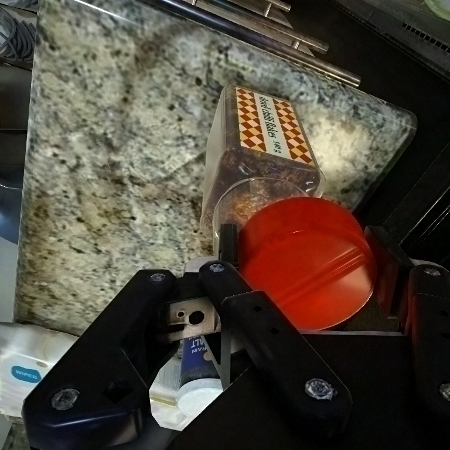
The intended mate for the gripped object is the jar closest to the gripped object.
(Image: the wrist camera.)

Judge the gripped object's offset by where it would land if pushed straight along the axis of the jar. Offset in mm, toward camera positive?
3.9 mm

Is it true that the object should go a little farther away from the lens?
Yes

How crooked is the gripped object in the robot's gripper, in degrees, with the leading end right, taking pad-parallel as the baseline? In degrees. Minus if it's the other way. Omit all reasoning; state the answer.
-0.8

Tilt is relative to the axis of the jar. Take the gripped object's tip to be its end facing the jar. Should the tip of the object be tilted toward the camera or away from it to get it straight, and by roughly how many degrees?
Toward the camera, 5.0°

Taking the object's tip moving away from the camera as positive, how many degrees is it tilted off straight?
5.0°
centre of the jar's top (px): [266, 248]
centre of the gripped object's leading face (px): [297, 253]
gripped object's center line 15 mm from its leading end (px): [303, 275]
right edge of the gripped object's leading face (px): [363, 241]
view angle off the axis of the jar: 41.7 deg
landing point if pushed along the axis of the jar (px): [293, 236]
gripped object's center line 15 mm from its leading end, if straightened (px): [303, 277]
